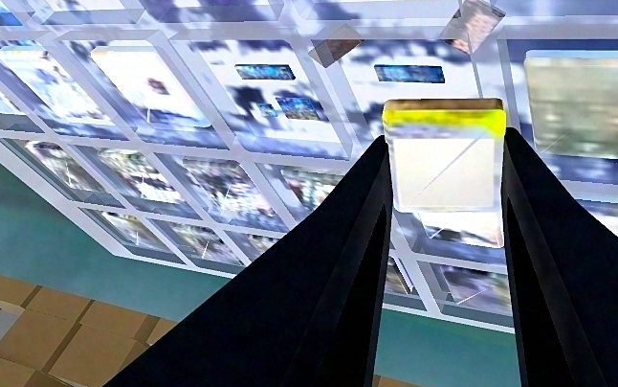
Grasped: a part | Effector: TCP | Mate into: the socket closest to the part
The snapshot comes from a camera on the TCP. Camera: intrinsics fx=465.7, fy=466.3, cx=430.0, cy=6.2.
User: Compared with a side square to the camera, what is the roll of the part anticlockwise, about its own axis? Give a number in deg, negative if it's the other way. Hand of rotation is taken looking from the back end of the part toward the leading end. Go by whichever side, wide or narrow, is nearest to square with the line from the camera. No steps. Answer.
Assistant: 3

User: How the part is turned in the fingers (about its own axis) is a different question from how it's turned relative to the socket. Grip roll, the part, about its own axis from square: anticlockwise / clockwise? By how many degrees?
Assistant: Anticlockwise, 1°

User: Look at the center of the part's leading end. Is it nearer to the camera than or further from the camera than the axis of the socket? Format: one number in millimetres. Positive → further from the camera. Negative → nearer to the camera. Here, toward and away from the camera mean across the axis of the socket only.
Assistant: 2

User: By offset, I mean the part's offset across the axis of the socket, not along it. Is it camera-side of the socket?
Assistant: No.

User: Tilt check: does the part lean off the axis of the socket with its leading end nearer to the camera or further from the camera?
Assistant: Further

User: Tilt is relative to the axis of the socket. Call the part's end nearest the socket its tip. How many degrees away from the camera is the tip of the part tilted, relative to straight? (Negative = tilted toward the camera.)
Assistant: 12°

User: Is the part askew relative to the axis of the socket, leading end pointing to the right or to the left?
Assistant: Left

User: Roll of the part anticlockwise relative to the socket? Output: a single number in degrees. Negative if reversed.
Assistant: -8

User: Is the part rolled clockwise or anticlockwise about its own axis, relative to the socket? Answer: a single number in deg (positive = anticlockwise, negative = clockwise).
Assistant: -8

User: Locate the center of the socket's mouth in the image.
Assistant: (409, 111)

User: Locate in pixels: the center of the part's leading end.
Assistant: (446, 149)

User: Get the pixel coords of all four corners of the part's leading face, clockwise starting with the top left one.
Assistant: (384, 96), (504, 95), (500, 196), (396, 196)

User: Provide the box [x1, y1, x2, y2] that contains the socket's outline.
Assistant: [310, 38, 496, 174]

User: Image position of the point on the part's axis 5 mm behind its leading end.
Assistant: (445, 166)

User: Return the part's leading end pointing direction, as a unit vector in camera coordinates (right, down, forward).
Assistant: [0.04, -0.49, 0.87]

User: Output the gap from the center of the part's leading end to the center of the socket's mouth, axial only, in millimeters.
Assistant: 6 mm

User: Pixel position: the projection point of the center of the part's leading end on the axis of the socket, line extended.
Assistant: (402, 130)

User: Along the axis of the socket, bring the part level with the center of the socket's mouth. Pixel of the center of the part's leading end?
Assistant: (451, 129)

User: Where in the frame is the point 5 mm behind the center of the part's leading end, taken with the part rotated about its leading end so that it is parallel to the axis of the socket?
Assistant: (441, 168)
